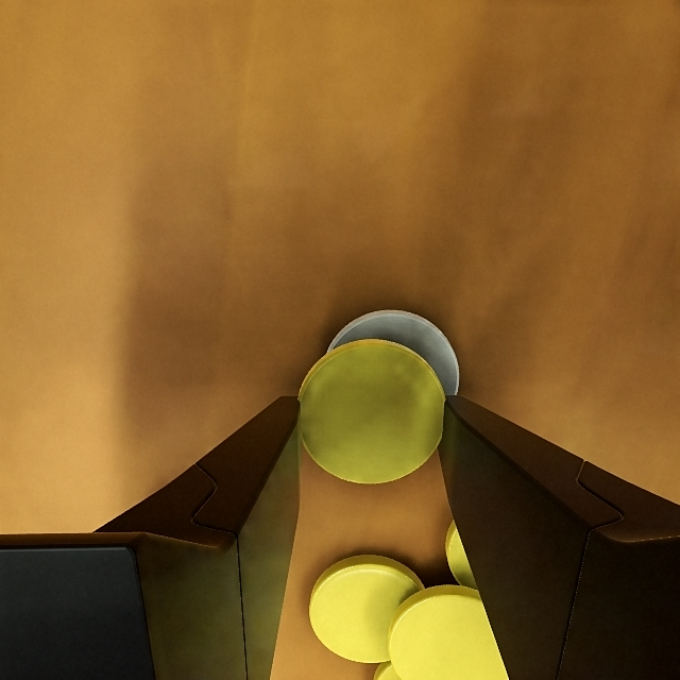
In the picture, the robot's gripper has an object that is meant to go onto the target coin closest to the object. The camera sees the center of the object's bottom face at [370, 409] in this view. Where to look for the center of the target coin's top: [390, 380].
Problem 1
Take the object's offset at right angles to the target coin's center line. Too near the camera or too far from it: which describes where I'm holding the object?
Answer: Too far from it.

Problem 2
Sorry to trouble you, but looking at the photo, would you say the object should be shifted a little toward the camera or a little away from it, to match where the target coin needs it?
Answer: toward

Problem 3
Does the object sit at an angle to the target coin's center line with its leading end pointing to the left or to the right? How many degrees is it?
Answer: Left, 4 degrees

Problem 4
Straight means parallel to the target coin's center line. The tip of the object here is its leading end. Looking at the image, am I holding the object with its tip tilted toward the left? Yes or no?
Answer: Yes
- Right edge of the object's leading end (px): [443, 402]
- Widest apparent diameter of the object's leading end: 147 px
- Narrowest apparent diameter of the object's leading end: 136 px
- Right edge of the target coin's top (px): [460, 375]
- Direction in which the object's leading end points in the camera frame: [-0.02, -0.26, 0.96]
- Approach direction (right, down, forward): [0.04, -0.27, 0.96]
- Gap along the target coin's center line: 8.6 mm
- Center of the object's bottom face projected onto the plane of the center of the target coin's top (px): [370, 393]
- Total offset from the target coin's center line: 5.1 mm
